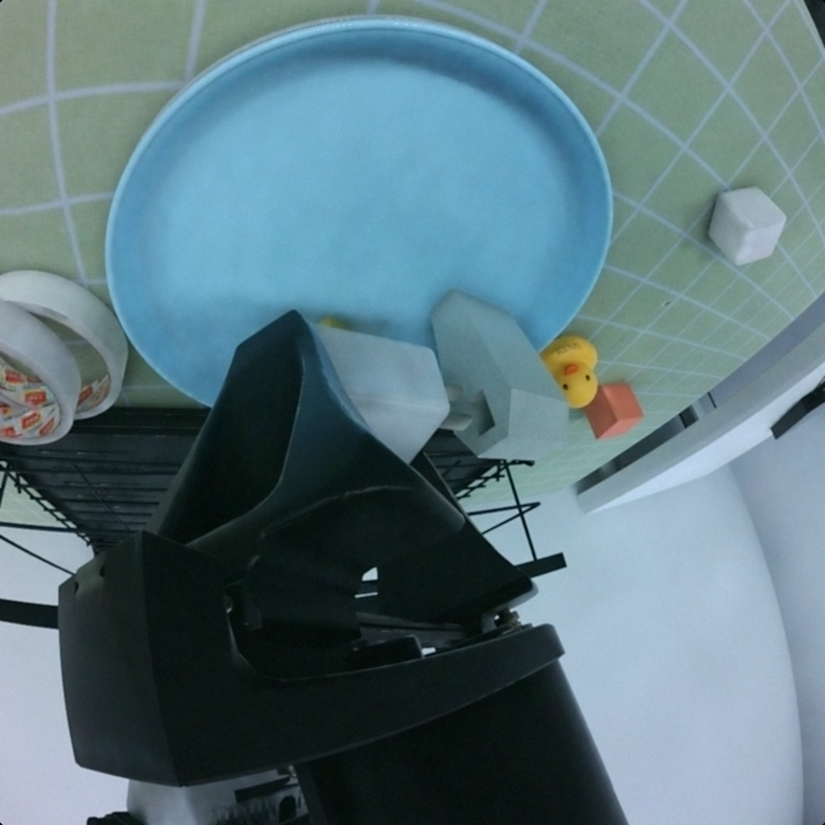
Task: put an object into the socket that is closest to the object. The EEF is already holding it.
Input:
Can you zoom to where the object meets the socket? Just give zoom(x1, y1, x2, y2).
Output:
zoom(240, 240, 510, 510)
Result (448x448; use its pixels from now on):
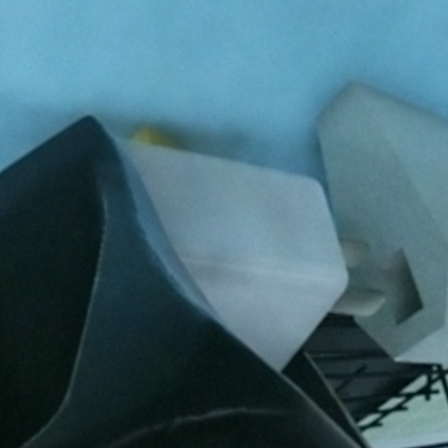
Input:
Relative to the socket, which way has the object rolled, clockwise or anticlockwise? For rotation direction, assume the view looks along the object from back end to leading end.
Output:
anticlockwise
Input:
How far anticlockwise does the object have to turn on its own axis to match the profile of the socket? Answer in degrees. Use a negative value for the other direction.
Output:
-5.8
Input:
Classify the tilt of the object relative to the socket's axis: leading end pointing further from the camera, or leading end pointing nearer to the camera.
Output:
nearer
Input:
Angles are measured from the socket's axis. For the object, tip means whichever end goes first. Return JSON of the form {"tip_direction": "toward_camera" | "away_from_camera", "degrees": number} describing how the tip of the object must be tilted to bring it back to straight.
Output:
{"tip_direction": "away_from_camera", "degrees": 10.1}
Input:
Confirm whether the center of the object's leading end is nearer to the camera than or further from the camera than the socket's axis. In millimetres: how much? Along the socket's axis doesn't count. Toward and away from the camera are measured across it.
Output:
further, 0.6 mm
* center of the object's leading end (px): (372, 279)
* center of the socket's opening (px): (399, 286)
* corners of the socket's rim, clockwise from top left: (377, 266), (402, 246), (424, 307), (397, 327)
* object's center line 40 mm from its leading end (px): (186, 250)
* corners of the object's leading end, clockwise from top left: (372, 242), (389, 296), (371, 316), (355, 264)
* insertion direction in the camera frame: [0.81, 0.11, 0.58]
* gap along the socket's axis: 7.8 mm
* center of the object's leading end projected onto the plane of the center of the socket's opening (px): (398, 283)
